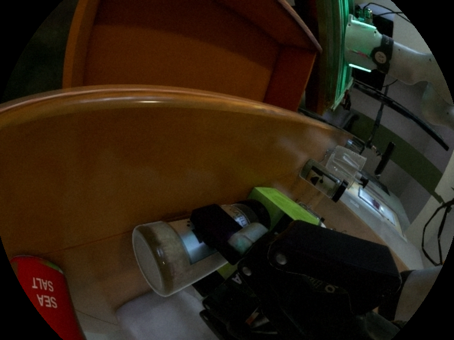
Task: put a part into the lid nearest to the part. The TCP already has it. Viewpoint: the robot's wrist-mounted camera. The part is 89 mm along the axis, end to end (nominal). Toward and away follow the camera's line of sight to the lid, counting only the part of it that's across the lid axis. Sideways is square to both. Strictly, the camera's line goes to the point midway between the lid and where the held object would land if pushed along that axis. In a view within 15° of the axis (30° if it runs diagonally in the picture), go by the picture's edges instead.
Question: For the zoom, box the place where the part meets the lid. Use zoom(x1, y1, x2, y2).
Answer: zoom(120, 120, 340, 340)
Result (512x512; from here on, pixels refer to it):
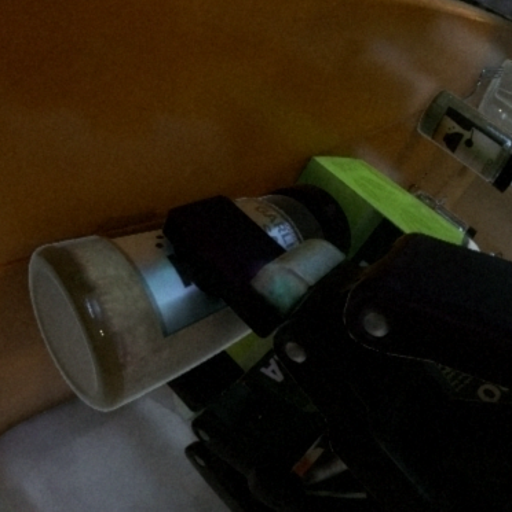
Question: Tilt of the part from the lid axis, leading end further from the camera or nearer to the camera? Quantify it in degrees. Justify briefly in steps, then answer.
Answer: Leading end at [281, 244]
50 mm back along its center line: [181, 289]
If it were straight, that would be at [173, 291]
The difference has a component of 8.1 px nearer to the camera
At about 1.56 px/mm, that's 8.1 / 1.56 = 5.2 mm
Its tail end leans asin(5.2 / 50) = 6° that way, so its leading end points further from the camera
=> 6° further
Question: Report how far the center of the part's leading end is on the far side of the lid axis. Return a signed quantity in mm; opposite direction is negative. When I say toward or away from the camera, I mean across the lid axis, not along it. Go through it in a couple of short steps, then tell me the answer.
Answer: Leading end at [281, 244], lid at [292, 238]
Gap along the axis ≈ 16.6 mm
Pushed straight in, it lands at [306, 231]
Its miss has a component of 15.8 px nearer to the camera
Scale that way ≈ 1.75 px/mm
Offset = 15.8 / 1.75 = 9.0 mm
=> -9.0
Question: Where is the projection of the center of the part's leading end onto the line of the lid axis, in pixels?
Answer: [266, 250]
